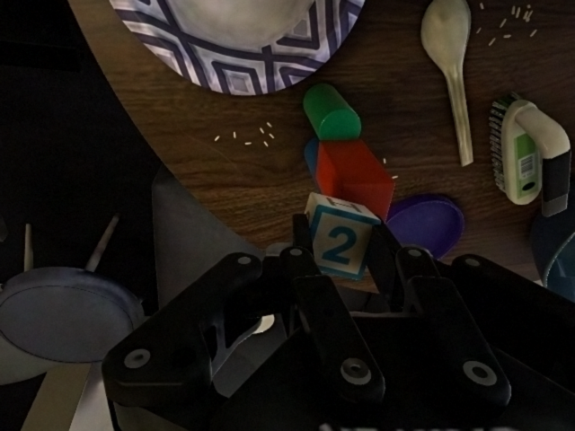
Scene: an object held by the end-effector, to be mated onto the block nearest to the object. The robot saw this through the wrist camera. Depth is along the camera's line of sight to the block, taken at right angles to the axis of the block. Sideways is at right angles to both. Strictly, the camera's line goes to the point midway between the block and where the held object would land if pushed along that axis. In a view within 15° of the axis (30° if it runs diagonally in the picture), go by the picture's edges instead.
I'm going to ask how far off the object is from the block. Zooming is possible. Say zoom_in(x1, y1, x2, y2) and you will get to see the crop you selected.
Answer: zoom_in(190, 120, 390, 320)
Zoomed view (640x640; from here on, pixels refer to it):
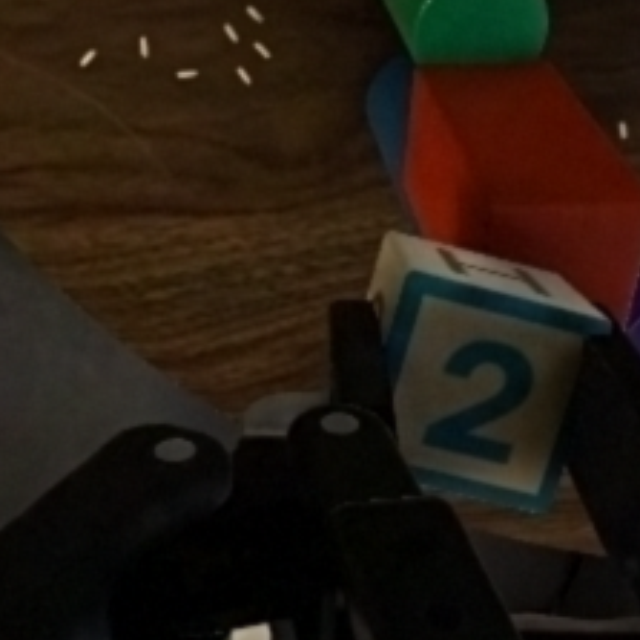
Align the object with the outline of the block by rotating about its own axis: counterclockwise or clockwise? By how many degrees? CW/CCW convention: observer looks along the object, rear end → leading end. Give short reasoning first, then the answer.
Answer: Across its leading end, its midline runs from (360, 315) to (532, 358)
Matched to the block, that would run from (356, 337) to (537, 337)
So it's rolled about 14° clockwise
Answer: Counterclockwise, 14°
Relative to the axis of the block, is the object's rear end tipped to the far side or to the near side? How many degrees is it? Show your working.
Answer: Leading end at (447, 337)
30 mm back along its center line: (480, 396)
If it were straight, that would be at (495, 462)
The difference has a component of 54.8 px to the near side
At about 4.96 px/mm, that's 54.8 / 4.96 = 11.0 mm
Its rear end leans asin(11.0 / 30) = 22° that way, so its leading end points to the far side
Answer: Near side, 22°
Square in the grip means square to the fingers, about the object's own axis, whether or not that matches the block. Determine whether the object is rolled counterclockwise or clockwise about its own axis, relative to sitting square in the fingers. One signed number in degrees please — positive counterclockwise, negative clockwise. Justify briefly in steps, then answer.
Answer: Across its leading end, its midline runs from (360, 315) to (532, 358)
Square in the fingers, that would run from (357, 335) to (537, 338)
So it's rolled about 13° clockwise
Answer: -13
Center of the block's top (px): (561, 278)
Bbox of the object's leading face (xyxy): [336, 227, 561, 440]
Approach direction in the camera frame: [-0.14, -0.58, 0.80]
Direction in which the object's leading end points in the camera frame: [-0.04, -0.25, 0.97]
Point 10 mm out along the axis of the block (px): (580, 312)
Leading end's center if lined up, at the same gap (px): (576, 305)
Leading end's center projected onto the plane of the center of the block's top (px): (436, 309)
